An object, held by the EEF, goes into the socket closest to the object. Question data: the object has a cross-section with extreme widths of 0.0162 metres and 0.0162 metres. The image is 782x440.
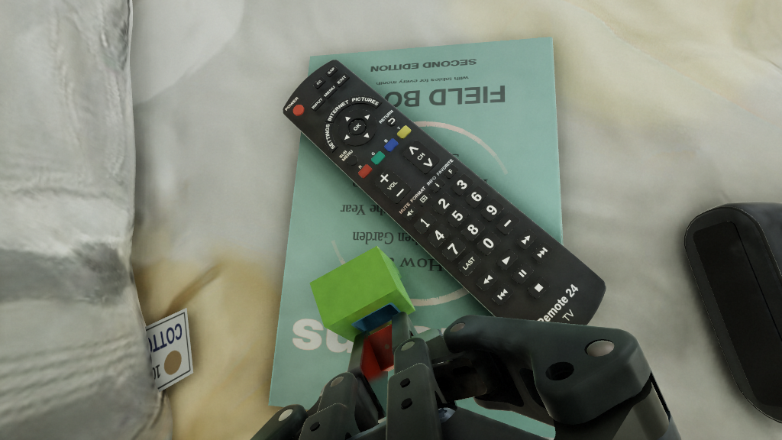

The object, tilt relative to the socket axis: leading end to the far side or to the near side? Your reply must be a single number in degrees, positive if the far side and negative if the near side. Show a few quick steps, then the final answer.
If it were straight, the object would be seen about 72° from end-on
It's seen about 79° from end-on
Its back end leans 79 - 72 = 7° to the far side, so its leading end points to the near side
=> -7
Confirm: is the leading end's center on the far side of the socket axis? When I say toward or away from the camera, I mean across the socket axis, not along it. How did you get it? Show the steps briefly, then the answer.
Leading end at (384, 331), socket at (377, 318)
Gap along the axis ≈ 3.8 mm
Pushed straight in, it lands at (380, 323)
Its miss has a component of 5.8 px to the far side
Scale that way ≈ 0.75 px/mm
Offset = 5.8 / 0.75 = 7.7 mm
=> yes
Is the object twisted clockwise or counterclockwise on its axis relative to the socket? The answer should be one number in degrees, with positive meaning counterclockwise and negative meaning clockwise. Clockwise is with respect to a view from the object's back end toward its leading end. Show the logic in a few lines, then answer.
Across its leading end, its midline runs from (368, 338) to (399, 323)
Matched to the socket, that would run from (368, 338) to (399, 323)
So it's rolled about 0°
=> 0
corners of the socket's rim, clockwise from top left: (353, 323), (390, 303), (400, 314), (366, 332)
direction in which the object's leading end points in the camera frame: [-0.40, -0.81, 0.43]
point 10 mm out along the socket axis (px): (386, 339)
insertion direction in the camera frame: [-0.40, -0.74, 0.54]
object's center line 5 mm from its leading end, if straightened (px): (388, 340)
